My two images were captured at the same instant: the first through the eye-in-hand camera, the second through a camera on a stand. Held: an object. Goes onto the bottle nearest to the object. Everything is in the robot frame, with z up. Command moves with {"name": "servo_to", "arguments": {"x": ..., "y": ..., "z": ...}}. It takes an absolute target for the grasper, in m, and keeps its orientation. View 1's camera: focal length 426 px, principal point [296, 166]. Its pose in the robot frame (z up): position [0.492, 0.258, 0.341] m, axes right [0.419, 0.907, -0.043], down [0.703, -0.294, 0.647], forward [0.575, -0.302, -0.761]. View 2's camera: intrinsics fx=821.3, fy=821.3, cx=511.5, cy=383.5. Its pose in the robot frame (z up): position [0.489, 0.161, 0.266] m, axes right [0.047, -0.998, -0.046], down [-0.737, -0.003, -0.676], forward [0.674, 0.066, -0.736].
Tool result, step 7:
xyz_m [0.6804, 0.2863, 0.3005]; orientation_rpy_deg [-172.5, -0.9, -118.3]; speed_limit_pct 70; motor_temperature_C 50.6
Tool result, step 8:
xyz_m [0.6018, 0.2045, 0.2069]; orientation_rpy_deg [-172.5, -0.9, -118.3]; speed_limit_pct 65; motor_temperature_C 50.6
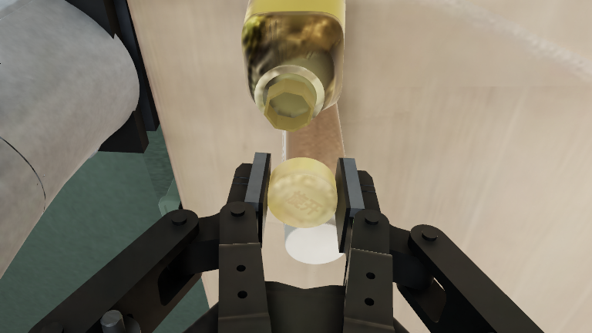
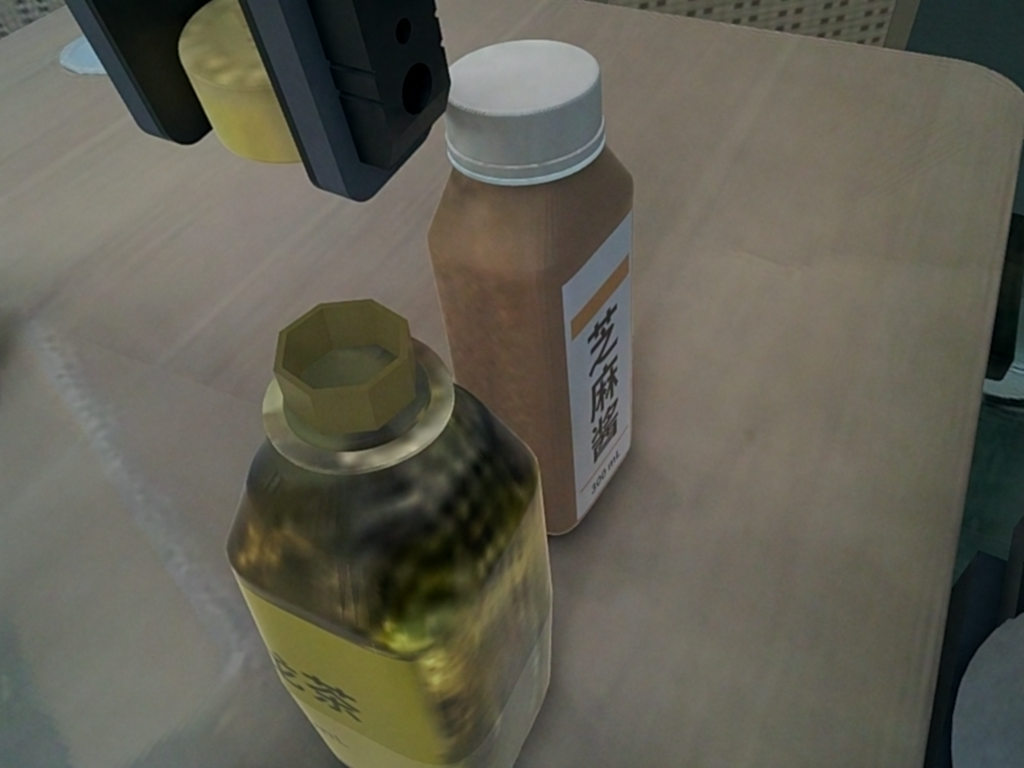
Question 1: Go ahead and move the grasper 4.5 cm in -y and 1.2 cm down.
{"name": "servo_to", "arguments": {"x": 0.6018, "y": 0.1595, "z": 0.1949}}
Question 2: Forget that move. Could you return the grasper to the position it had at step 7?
{"name": "servo_to", "arguments": {"x": 0.6804, "y": 0.2863, "z": 0.3005}}
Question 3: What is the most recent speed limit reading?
65%
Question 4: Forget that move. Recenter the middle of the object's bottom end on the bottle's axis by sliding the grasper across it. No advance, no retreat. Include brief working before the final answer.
Now at [0.6018, 0.2045, 0.2069]
Move by [-0.0162, -0.0010, 0.0000]
x: 0.6018 - 0.0162 = 0.5856
y: 0.2045 - 0.0010 = 0.2035
z: 0.2069 + 0.0000 = 0.2069
=> {"name": "servo_to", "arguments": {"x": 0.5856, "y": 0.2035, "z": 0.2069}}
